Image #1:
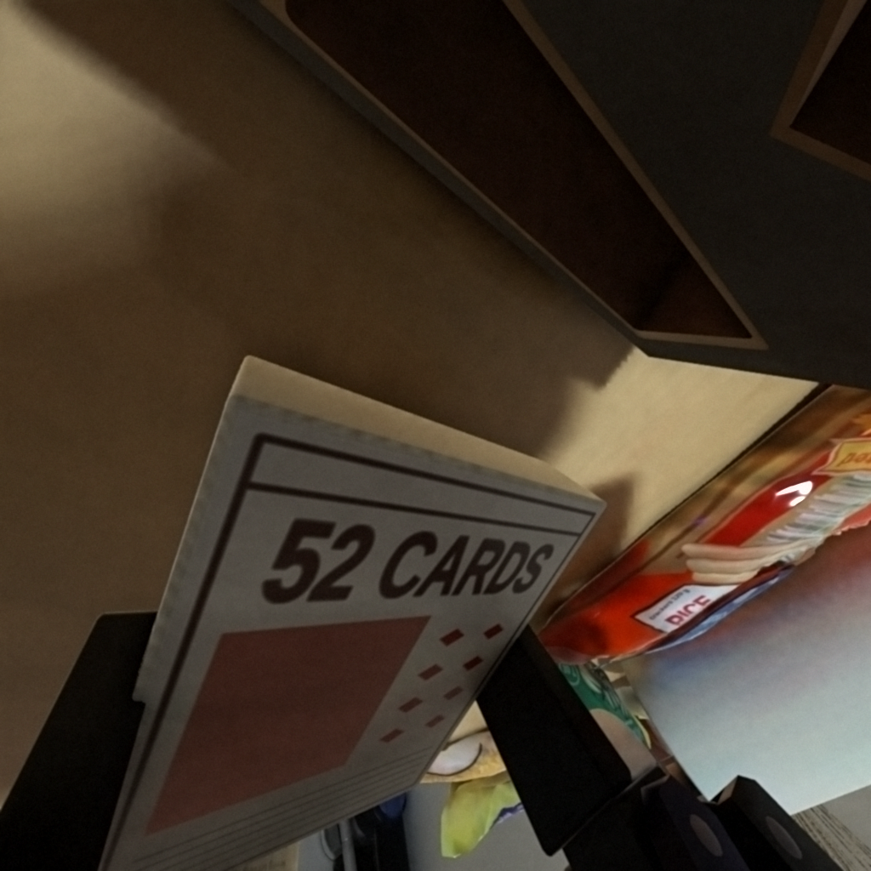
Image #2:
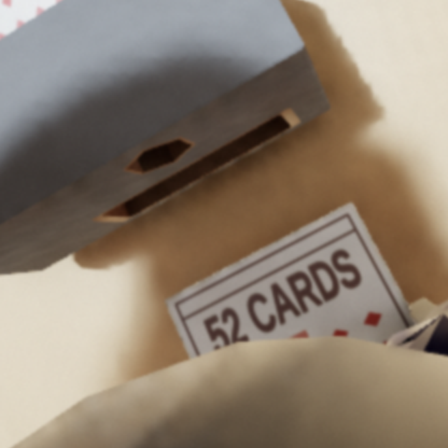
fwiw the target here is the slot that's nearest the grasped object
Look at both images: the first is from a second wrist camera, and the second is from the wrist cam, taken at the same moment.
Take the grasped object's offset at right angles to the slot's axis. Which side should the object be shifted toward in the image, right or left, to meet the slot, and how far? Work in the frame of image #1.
Left, 2.5 mm

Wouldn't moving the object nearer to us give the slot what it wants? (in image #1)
Yes

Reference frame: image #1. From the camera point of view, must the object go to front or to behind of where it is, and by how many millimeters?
To front, 6.6 mm

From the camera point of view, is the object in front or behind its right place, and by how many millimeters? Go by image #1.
Behind, 6.6 mm
